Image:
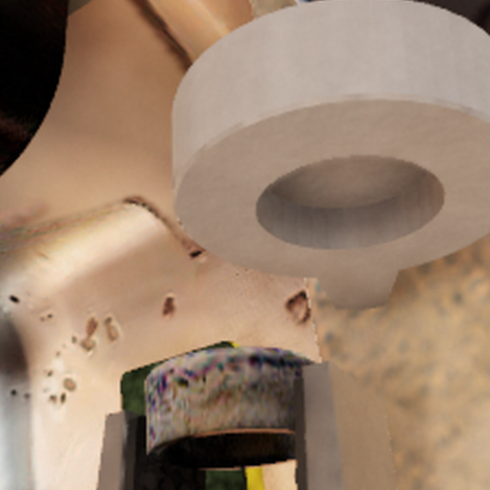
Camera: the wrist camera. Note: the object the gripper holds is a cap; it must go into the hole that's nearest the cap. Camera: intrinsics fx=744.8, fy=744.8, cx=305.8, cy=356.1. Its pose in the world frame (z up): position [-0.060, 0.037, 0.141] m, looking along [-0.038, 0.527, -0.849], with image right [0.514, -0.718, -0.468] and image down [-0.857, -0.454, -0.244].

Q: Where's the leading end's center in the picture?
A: [233, 372]
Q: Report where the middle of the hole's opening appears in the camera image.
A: [349, 208]
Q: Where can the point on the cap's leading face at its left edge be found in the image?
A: [146, 379]
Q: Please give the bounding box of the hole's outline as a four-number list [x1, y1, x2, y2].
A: [255, 155, 445, 249]
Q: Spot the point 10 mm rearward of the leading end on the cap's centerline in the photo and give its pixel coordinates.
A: [237, 429]
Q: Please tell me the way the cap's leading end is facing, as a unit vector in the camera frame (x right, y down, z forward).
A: [-0.09, -0.95, 0.29]
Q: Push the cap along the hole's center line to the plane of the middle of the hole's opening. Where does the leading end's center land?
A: [230, 249]
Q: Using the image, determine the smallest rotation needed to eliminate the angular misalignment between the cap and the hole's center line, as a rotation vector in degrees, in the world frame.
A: [-1, 1, -1]
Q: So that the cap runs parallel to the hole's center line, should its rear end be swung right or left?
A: Left
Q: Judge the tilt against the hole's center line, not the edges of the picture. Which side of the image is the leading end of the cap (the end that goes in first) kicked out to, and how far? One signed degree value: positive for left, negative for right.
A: 2°
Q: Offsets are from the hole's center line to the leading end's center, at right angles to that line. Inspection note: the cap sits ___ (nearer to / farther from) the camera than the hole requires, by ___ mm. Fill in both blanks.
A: Farther from, 13 mm
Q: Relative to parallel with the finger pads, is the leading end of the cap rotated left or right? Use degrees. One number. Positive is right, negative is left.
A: 0
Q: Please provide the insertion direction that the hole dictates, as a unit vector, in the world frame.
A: [0.77, 0.63, 0.00]
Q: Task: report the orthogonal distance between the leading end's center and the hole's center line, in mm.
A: 24
